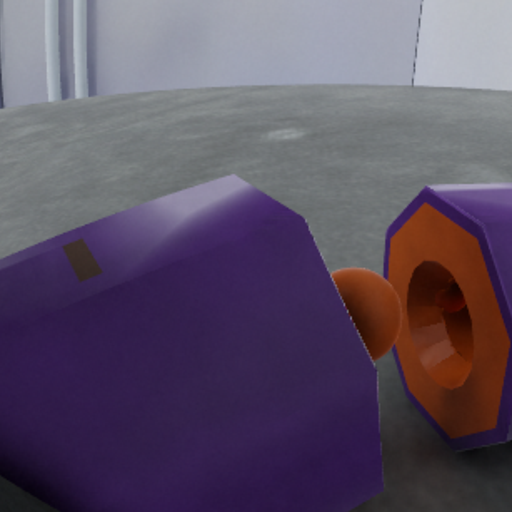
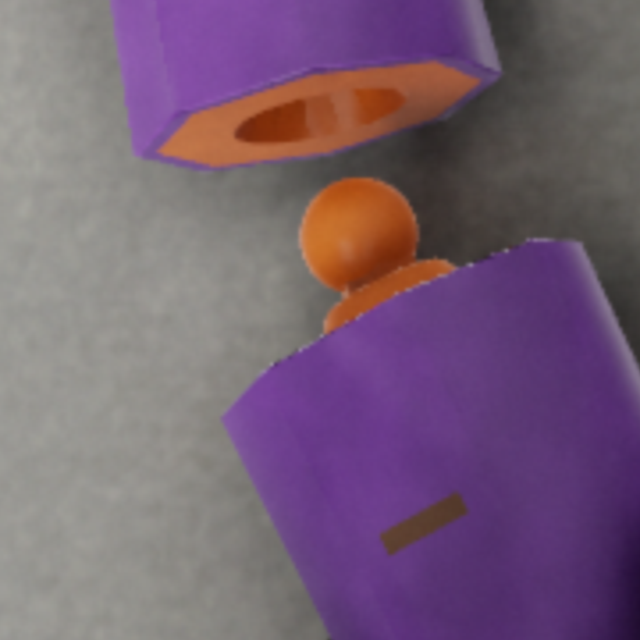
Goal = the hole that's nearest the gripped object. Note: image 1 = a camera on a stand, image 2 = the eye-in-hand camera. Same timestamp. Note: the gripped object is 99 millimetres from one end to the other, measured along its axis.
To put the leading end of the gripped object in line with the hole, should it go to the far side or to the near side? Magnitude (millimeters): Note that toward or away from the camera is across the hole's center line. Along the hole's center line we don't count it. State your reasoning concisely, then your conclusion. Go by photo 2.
Photo 2: leading end at (334, 184), hole at (320, 115)
Photo 1: leading end at (391, 300), hole at (438, 324)
Let g be the gap along the axis, d the offset away from photo 2's camera, and s the offset to the right in photo 2
s ≈ -0.2 mm
In photo 2 it looks 6.7 mm out along the axis: 0.97 g + 0.23 d = 6.7
In photo 1 it looks -4.0 mm across the axis (down is positive): 0.53 d + 0.85 s = -4.0
Solving: g = 8.6 mm, d = -7.2 mm
Answer: far side, 7.2 mm

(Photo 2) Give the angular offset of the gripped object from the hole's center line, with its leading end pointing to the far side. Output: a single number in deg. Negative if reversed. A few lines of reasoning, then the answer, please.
If it were straight, the gripped object would be seen about 79° from end-on
It's seen about 77° from end-on
Its back end leans 79 - 77 = 2° to the near side, so its leading end points to the far side
Answer: 2

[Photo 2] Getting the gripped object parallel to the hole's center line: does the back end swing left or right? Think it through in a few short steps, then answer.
Leading end at (334, 184)
30 mm back along its center line: (473, 473)
If it were straight, that would be at (405, 500)
The difference has a component of 73.0 px right
At about 11.08 px/mm, that's 73.0 / 11.08 = 6.6 mm
Its back end leans asin(6.6 / 30) = 13° that way, so its leading end points left
Answer: left

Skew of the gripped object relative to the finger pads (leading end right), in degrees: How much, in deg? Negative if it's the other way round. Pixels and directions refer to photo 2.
-1
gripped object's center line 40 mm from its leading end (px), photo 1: (64, 449)
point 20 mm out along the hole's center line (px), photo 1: (295, 359)
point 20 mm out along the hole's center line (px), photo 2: (364, 312)
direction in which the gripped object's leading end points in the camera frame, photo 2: [-0.46, -0.86, 0.22]
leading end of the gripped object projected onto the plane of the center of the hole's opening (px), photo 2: (315, 98)
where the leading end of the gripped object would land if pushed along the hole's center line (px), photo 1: (453, 288)

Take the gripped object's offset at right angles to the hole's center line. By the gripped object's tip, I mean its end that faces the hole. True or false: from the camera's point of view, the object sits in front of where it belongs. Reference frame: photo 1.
True

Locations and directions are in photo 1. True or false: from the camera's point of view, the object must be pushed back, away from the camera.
True

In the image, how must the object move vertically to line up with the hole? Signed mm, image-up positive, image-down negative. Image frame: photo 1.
-4.2 mm

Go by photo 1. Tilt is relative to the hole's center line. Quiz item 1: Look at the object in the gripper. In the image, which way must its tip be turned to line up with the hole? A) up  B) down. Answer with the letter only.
B

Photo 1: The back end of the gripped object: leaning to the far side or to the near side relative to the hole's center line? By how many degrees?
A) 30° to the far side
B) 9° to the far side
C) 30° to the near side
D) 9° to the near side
D

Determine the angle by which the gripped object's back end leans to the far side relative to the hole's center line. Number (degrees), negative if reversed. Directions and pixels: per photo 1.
-9
